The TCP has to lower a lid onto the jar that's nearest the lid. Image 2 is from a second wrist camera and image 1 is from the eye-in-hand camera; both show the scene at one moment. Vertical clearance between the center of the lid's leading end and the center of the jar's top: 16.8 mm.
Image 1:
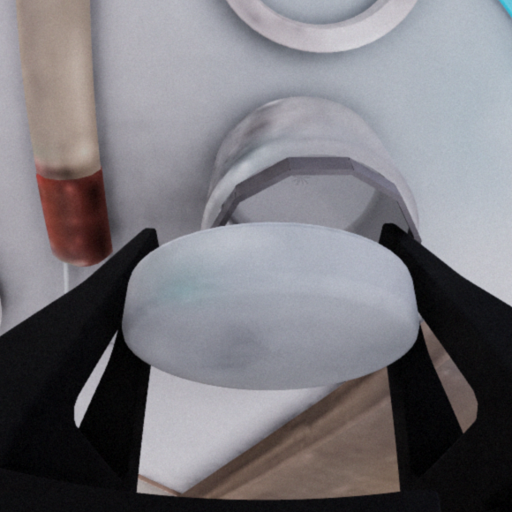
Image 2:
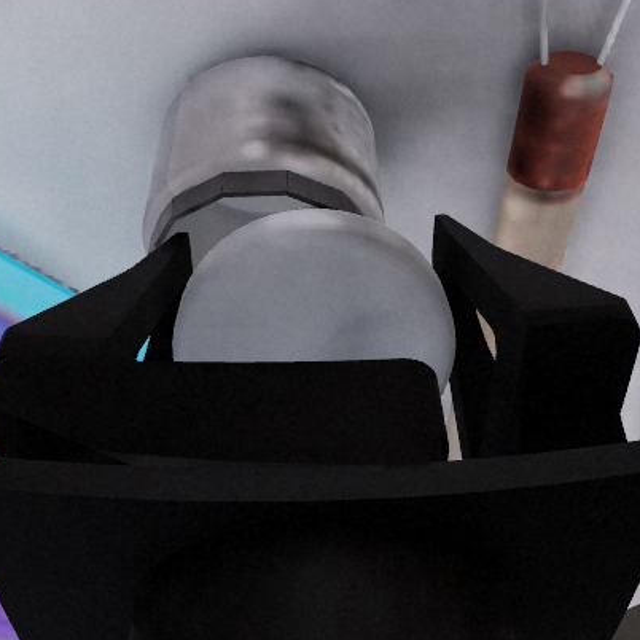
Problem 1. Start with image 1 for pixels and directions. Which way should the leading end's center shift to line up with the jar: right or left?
right

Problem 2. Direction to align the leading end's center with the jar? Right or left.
right

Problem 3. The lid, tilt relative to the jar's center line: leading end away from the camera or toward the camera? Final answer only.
toward

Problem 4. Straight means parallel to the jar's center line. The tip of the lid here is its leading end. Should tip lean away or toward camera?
away

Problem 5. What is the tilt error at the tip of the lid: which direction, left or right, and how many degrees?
Right, 3°

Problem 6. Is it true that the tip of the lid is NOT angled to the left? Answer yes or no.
yes

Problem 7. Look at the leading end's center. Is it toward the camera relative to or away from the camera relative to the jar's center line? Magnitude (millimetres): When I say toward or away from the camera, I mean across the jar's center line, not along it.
toward, 3.3 mm
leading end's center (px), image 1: (270, 306)
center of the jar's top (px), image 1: (315, 266)
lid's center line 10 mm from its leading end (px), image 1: (270, 350)
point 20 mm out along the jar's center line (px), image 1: (324, 322)
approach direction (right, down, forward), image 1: [0.01, -0.49, 0.87]
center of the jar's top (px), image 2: (263, 274)
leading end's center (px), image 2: (313, 334)
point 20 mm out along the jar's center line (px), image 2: (261, 340)
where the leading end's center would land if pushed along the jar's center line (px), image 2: (312, 279)
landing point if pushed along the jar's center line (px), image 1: (269, 260)

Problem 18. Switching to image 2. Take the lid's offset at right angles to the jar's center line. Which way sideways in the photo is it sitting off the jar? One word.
right
